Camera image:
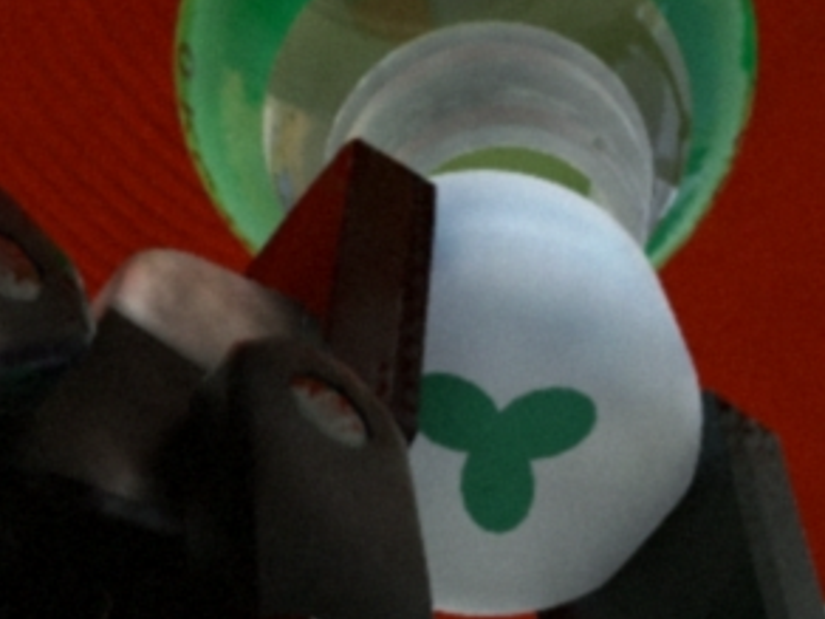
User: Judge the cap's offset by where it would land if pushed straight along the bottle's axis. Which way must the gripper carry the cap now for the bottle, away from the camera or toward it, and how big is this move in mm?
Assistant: Away from the camera, 2.0 mm.
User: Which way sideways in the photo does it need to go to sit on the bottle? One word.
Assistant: right
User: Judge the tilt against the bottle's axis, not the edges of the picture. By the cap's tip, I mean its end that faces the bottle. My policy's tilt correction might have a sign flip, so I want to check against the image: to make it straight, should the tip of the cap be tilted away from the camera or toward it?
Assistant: The tip should be tilted toward the camera.
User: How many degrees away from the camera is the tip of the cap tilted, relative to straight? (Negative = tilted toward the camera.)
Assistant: 2°
